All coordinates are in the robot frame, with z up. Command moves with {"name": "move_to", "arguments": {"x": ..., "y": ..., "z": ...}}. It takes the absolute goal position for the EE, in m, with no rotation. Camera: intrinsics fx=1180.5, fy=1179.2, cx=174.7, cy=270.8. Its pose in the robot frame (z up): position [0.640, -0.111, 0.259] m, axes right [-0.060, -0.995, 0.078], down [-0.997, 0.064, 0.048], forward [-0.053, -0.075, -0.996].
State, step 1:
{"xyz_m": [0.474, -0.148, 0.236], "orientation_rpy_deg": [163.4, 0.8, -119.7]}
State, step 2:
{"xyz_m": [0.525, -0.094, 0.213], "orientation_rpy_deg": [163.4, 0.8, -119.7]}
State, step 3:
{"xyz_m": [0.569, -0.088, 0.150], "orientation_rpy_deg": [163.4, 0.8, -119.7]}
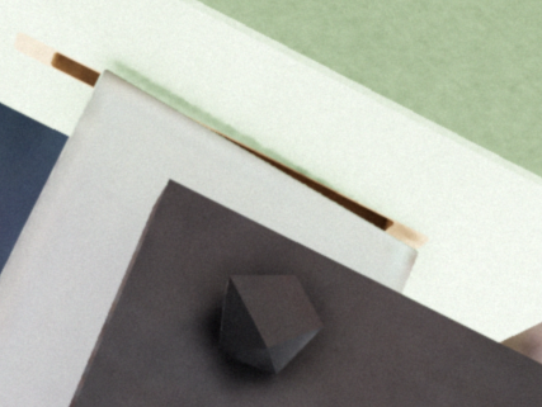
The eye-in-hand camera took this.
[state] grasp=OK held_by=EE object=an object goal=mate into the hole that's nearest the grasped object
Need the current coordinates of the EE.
[0.569, -0.088, 0.150]

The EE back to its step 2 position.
{"name": "move_to", "arguments": {"x": 0.525, "y": -0.094, "z": 0.213}}

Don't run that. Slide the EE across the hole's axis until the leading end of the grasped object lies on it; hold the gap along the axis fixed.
{"name": "move_to", "arguments": {"x": 0.570, "y": -0.083, "z": 0.147}}
